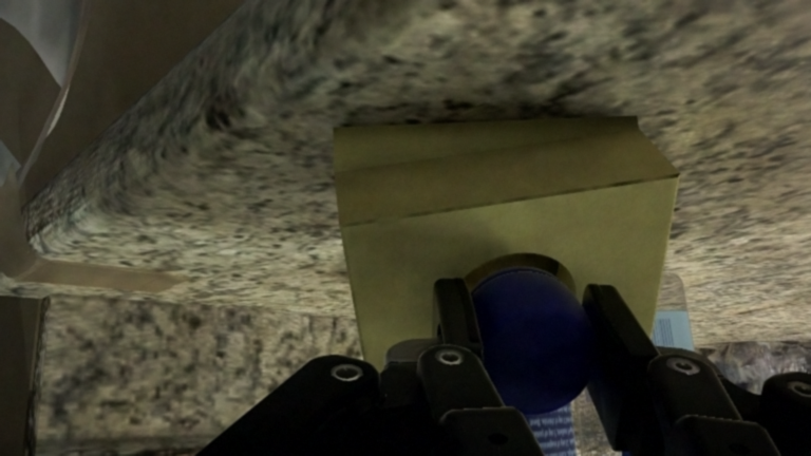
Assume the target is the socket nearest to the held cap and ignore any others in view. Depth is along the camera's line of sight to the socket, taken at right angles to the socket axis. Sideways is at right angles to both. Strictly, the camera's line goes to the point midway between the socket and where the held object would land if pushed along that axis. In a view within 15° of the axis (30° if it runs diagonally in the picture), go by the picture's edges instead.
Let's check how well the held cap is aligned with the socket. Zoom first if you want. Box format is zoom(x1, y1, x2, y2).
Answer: zoom(420, 170, 680, 430)
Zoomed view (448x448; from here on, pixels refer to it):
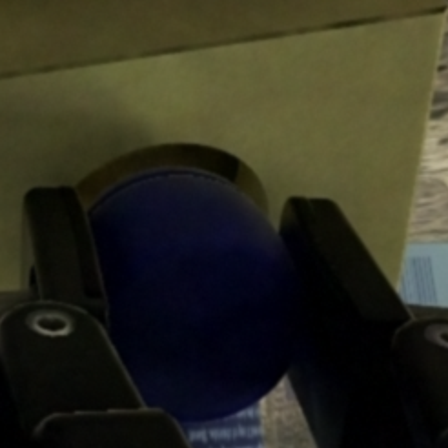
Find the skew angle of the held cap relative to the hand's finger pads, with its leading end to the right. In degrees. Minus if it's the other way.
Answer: -1
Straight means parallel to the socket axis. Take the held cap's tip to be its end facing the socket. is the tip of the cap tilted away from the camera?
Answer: yes
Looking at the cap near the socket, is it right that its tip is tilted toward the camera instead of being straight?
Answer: No
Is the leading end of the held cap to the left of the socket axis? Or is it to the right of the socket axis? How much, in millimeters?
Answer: left, 0.1 mm
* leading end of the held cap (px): (165, 255)
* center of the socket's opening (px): (157, 234)
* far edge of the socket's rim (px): (186, 306)
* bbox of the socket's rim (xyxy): [45, 143, 268, 315]
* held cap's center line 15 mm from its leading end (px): (185, 304)
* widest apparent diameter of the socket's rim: 229 px
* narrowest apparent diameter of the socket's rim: 164 px
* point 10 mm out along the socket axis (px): (176, 280)
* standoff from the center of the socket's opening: 5.0 mm
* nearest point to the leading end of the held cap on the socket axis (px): (166, 256)
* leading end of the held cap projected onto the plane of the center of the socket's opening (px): (156, 233)
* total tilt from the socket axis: 18°
